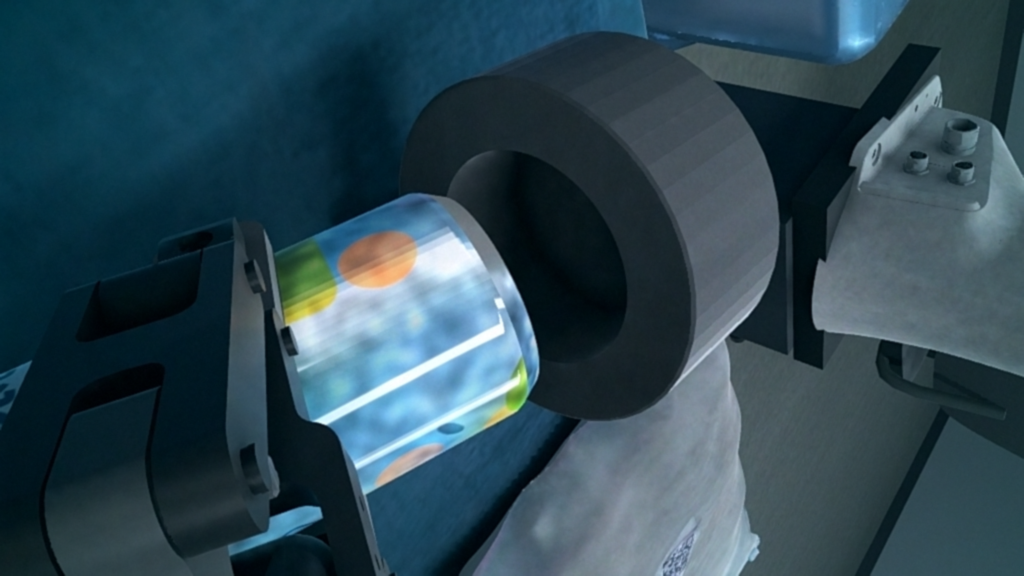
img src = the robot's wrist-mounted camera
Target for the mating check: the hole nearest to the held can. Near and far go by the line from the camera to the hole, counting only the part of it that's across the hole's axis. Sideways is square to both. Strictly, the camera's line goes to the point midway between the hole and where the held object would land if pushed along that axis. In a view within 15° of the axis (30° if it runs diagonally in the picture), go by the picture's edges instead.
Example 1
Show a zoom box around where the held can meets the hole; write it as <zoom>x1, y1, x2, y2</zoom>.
<zoom>290, 0, 830, 540</zoom>
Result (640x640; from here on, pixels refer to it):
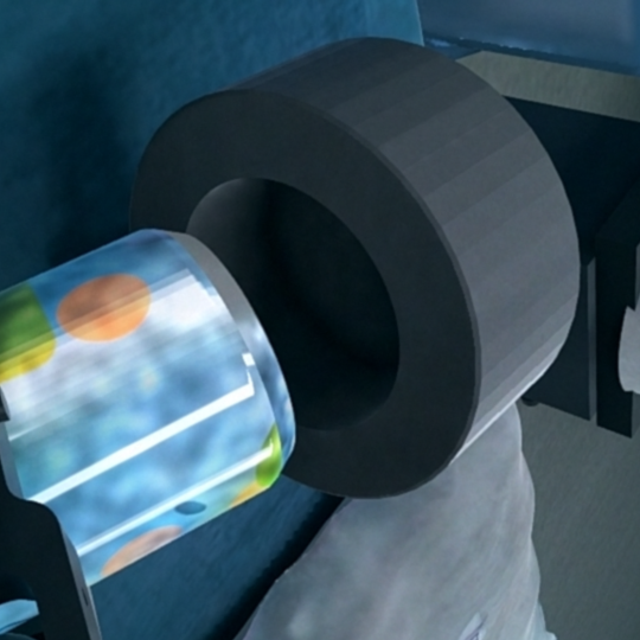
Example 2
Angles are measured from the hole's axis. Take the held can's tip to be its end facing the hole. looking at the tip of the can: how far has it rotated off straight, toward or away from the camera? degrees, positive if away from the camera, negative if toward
-22°
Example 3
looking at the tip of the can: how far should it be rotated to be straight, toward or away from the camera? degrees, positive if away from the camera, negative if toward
+22°
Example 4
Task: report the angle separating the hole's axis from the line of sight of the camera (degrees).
49
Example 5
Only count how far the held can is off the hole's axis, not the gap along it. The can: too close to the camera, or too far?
Too close
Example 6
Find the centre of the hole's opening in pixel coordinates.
(283, 309)
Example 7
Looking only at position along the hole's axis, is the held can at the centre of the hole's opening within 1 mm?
no
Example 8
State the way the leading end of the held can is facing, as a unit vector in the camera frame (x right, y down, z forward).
[0.85, -0.43, 0.30]
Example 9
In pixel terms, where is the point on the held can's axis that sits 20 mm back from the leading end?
(138, 391)
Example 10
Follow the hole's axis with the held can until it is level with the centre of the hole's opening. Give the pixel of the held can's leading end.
(305, 296)
